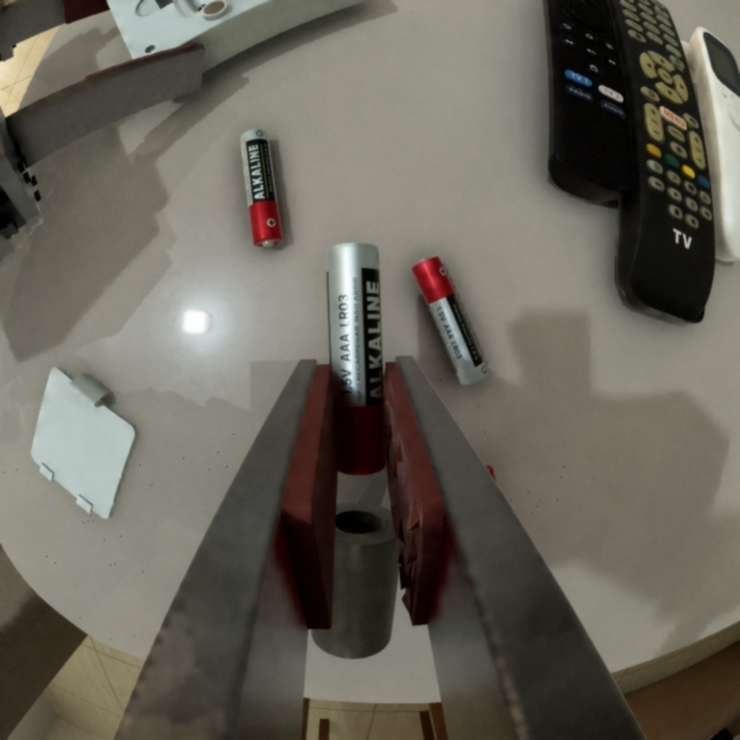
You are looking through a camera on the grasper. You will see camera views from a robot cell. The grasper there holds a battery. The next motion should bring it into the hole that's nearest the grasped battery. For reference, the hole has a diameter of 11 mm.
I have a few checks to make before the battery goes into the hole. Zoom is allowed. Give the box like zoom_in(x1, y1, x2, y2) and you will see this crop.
zoom_in(200, 310, 520, 630)
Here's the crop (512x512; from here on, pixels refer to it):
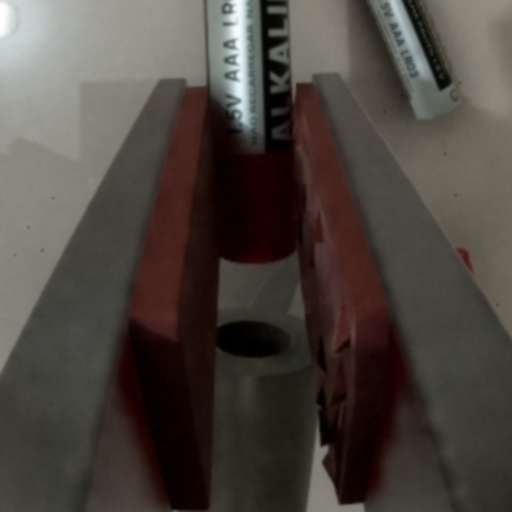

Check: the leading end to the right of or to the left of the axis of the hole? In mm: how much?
Right, 0.1 mm

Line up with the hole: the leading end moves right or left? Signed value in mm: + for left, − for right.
+0.1

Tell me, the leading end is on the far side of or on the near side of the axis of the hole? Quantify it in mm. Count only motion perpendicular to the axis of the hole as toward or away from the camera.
Near side, 2.8 mm

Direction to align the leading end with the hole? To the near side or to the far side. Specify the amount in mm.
Far side, 2.8 mm

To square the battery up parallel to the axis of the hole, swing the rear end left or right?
Right

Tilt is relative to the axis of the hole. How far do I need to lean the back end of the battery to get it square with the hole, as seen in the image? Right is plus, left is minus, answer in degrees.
6°

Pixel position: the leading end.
(256, 259)

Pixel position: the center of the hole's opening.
(251, 338)

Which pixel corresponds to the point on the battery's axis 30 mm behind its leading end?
(246, 17)

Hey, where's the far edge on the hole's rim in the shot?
(252, 321)

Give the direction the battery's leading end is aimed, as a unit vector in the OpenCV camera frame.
[0.04, 0.99, 0.10]

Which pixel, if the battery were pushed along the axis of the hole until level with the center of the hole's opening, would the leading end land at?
(251, 348)

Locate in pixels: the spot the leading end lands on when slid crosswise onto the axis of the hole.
(256, 251)
